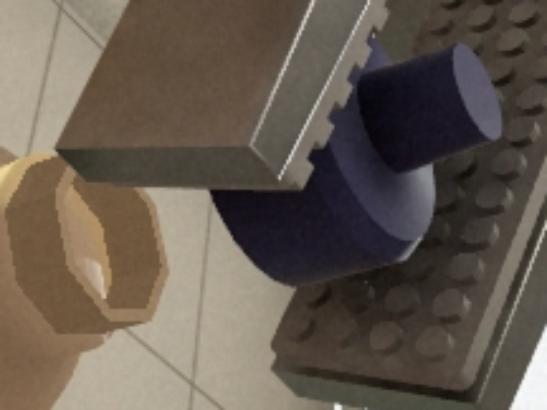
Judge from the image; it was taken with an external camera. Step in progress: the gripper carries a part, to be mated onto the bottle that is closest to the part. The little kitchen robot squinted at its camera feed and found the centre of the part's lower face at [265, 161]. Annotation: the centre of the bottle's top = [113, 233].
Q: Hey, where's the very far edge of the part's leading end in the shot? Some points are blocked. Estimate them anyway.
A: [318, 145]
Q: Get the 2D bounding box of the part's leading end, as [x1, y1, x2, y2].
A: [190, 41, 333, 287]
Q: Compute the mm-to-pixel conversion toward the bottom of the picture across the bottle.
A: 9.5
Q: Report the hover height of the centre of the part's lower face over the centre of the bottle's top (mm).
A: 20 mm
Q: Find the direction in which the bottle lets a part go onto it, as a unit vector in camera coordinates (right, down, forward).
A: [-0.74, 0.35, 0.58]
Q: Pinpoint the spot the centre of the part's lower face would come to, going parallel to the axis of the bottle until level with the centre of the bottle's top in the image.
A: [108, 212]
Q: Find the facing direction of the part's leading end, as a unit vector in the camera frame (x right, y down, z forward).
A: [-0.73, 0.35, 0.59]
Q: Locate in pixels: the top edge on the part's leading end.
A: [223, 41]
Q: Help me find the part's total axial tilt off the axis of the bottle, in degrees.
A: 0.8°
